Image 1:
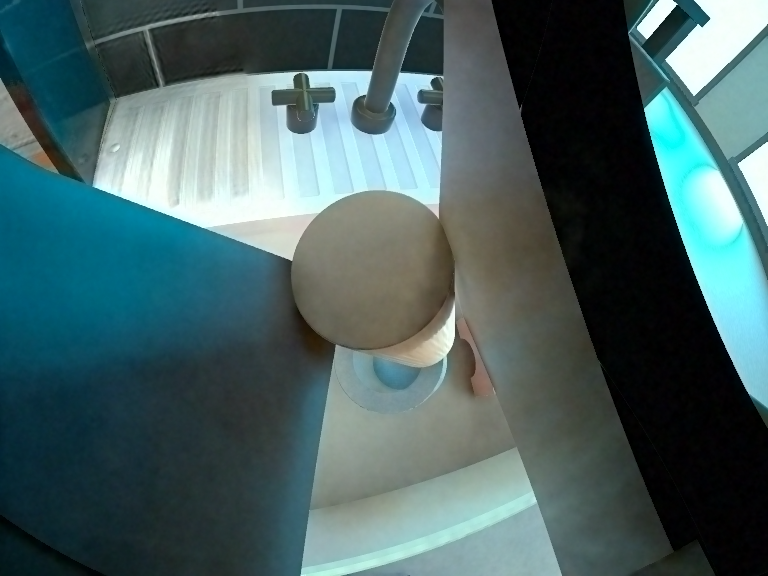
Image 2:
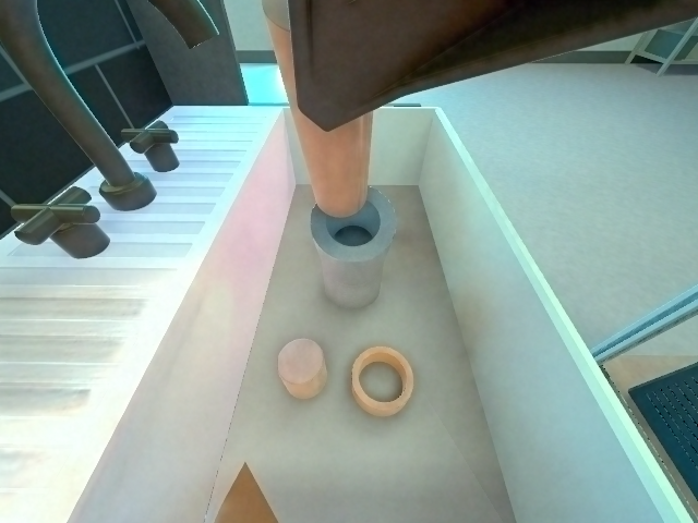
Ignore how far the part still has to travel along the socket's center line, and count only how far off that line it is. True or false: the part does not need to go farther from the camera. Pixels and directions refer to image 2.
True

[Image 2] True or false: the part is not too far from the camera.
False

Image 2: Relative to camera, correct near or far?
Near

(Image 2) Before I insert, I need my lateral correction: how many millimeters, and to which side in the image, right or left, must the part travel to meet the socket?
6.2 mm, right
